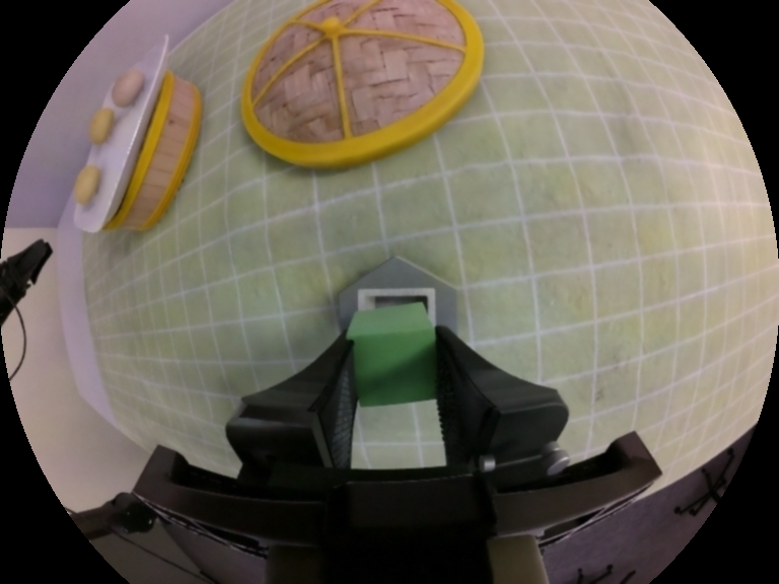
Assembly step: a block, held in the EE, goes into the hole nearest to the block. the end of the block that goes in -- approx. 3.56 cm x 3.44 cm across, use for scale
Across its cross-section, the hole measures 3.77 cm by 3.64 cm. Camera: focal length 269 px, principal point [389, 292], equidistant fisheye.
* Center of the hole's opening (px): [396, 326]
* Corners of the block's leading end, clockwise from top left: [353, 310], [423, 301], [429, 361], [365, 369]
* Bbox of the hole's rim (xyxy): [363, 295, 428, 357]
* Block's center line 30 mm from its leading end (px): [394, 365]
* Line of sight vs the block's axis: 23°
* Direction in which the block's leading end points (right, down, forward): [-0.02, -0.23, 0.97]
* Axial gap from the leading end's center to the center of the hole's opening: 16.3 mm
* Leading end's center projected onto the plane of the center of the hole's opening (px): [398, 330]
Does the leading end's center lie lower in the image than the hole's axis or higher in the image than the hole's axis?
Lower
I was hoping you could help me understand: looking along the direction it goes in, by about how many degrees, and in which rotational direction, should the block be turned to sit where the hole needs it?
5° clockwise
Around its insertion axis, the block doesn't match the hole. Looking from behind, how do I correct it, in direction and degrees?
Clockwise by 5°
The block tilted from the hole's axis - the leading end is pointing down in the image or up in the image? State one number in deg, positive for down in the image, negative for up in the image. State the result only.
-7
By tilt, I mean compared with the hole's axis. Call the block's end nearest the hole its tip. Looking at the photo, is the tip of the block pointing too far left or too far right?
It's pointing too far left.
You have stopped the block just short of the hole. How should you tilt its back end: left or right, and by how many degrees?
Left, 14°
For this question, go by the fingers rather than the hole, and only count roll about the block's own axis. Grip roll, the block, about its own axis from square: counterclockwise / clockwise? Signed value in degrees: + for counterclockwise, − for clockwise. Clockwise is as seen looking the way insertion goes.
7
